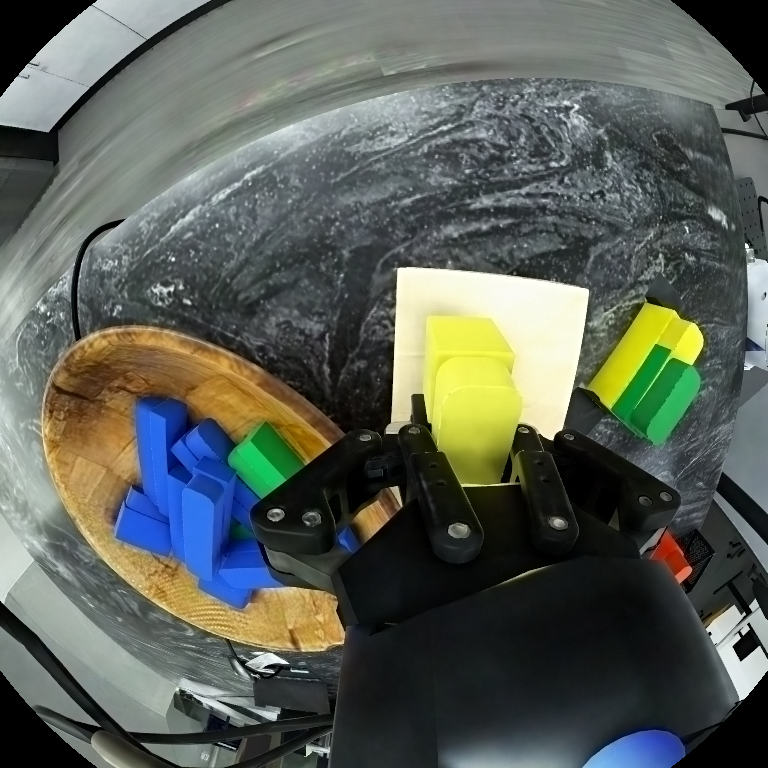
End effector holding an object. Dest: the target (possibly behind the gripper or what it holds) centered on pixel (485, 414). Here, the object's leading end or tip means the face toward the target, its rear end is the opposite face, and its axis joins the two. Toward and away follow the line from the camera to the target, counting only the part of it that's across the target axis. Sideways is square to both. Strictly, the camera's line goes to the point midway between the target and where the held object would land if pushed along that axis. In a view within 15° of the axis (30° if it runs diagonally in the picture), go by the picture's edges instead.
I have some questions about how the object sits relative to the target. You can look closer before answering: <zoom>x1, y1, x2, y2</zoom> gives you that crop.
<zoom>230, 140, 700, 610</zoom>
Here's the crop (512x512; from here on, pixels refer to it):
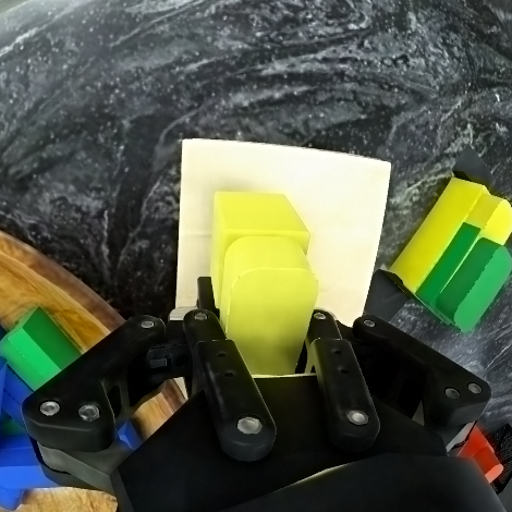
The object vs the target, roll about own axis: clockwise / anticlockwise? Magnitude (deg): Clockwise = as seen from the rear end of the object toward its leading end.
anticlockwise, 1.7°
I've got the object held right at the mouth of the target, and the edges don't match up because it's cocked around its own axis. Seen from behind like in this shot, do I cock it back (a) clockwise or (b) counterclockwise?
a
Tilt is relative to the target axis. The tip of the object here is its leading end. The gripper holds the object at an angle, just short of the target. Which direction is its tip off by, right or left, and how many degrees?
Right, 5.8 degrees
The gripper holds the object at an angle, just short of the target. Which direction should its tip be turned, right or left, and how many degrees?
Left, 5.8 degrees
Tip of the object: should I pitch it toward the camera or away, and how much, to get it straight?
Away, 9.4°
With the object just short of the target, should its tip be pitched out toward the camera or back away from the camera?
Back away from the camera
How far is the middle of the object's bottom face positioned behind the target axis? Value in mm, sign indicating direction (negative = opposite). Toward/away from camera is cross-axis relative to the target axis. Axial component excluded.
-22.6
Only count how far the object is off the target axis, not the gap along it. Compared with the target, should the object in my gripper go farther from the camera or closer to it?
It should go farther from the camera.
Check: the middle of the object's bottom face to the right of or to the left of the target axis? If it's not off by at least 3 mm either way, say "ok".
left
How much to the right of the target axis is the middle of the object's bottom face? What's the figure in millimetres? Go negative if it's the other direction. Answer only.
-14.3
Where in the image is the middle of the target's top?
(278, 298)
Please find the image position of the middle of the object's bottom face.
(241, 284)
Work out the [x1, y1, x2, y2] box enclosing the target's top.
[174, 139, 389, 409]
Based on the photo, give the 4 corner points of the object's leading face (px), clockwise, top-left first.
(214, 190), (286, 193), (258, 352), (204, 352)
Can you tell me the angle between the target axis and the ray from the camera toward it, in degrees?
29.9°
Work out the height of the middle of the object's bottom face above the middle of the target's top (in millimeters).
10.4 mm
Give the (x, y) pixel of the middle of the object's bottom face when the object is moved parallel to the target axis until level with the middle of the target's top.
(238, 276)
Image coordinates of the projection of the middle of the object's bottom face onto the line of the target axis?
(283, 307)
